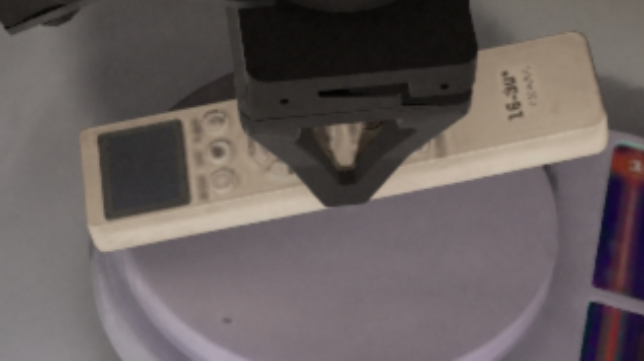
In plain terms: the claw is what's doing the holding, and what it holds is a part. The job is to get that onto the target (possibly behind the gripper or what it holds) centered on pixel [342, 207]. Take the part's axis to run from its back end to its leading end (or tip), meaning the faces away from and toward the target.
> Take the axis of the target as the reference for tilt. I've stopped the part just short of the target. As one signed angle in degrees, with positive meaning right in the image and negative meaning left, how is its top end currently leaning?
-11.2°
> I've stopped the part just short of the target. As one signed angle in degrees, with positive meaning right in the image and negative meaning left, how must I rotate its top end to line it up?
11.2°
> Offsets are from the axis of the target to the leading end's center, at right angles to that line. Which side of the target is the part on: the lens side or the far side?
the lens side
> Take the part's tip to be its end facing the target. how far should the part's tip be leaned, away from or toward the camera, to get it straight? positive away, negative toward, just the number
-9.0°
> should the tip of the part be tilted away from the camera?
no
